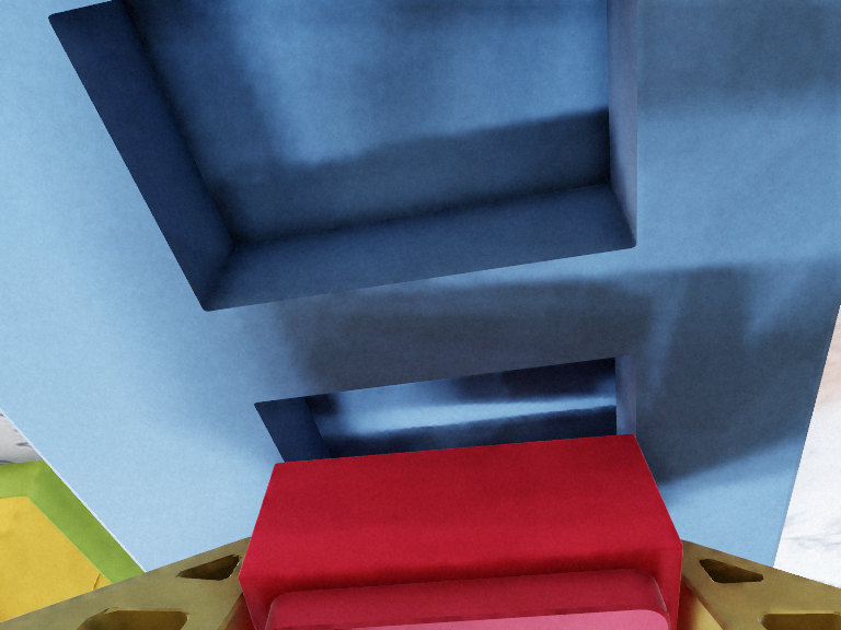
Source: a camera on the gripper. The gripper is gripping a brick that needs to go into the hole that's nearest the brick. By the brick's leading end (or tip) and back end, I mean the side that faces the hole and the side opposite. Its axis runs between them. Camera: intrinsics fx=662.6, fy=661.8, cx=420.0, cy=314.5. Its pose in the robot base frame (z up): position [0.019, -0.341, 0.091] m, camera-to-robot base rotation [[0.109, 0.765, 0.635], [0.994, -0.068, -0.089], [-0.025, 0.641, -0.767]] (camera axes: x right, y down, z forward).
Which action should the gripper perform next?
Tilt the brick's back end 13 degrees away from the viewer, pivoting on its leading end. Twist it 5 degrees anticlockwise, as seen from its back end. Move the brick 6.7 mm toward the viewer. Then guide it straight in.

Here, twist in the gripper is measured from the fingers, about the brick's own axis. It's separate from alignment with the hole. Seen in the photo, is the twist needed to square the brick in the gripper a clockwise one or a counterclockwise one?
It's a clockwise twist.

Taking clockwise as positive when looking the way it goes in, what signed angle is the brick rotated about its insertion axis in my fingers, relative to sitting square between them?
-6°

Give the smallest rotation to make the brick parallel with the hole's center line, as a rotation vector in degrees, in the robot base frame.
[2, 13, 0]

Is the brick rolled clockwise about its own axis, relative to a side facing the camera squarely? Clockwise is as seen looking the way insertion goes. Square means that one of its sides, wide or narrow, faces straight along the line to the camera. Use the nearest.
no

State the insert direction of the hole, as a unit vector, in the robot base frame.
[0.00, 0.00, -1.00]

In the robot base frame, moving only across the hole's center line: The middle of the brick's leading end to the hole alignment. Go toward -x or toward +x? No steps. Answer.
-x

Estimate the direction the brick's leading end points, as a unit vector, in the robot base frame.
[0.22, -0.03, -0.98]
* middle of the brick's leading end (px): [461, 535]
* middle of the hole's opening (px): [458, 461]
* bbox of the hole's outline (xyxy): [252, 354, 636, 540]
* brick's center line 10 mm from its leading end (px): [464, 594]
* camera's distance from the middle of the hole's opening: 9.9 cm
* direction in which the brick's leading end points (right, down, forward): [0.02, -0.46, 0.89]
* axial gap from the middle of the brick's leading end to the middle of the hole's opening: 7.9 mm
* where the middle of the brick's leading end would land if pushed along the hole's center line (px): [460, 488]
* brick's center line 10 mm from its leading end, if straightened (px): [463, 604]
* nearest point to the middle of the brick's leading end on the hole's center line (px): [459, 508]
